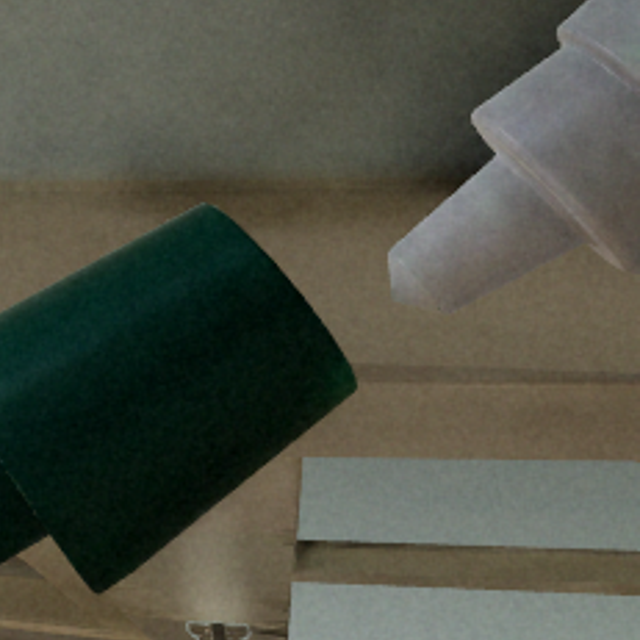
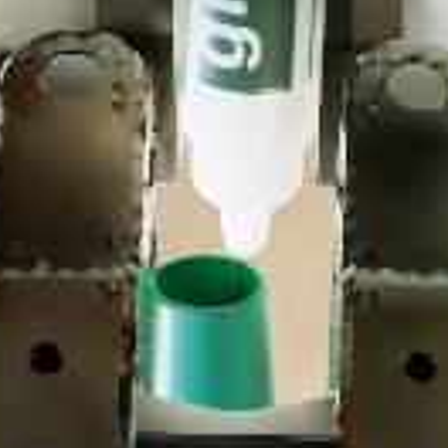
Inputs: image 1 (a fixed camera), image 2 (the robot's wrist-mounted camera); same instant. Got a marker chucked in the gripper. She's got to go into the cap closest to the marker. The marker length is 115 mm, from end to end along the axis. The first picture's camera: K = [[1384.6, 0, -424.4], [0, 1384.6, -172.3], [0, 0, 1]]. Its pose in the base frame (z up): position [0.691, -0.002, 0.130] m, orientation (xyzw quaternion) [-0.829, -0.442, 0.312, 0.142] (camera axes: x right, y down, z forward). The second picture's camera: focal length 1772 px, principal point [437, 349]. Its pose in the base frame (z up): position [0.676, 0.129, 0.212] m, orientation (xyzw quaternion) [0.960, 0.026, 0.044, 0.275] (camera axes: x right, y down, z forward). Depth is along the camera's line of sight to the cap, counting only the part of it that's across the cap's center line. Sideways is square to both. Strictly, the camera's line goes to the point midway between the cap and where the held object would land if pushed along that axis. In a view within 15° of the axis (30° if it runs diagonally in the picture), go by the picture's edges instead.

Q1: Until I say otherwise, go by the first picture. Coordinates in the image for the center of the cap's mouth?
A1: [278, 292]

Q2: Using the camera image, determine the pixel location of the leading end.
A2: [391, 300]

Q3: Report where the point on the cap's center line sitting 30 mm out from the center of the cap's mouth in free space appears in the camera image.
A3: [634, 56]

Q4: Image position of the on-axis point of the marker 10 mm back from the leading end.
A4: [519, 213]

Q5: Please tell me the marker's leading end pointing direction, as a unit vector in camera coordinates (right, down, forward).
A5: [-0.72, 0.66, 0.22]

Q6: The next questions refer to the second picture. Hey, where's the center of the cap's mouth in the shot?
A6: [207, 281]

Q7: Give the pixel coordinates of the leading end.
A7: [244, 254]

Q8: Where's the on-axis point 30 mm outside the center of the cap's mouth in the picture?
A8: [208, 58]

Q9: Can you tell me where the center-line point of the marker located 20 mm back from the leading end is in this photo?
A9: [249, 125]

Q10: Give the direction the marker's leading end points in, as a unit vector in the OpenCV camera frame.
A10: [-0.11, 0.70, 0.70]

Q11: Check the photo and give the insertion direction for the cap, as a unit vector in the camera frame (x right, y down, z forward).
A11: [-0.07, 0.85, 0.53]

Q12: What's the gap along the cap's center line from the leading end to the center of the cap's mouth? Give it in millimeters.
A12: 5.2 mm

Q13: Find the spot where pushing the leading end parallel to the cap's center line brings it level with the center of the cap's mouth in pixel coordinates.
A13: [243, 290]

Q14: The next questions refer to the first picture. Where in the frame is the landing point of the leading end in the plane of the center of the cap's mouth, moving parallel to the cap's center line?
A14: [327, 342]

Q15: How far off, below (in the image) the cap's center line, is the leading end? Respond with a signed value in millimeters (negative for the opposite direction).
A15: 4.2

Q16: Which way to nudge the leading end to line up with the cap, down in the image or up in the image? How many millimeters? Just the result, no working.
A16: 4.2 mm up

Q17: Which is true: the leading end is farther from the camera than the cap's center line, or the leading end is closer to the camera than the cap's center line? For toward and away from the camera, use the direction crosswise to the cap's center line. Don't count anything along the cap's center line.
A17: closer

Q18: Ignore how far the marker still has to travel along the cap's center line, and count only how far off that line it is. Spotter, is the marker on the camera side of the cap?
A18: Yes

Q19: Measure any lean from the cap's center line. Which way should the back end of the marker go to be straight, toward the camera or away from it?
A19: Away from the camera, by 13°.

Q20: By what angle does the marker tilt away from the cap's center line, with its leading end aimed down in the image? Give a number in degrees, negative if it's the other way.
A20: 1
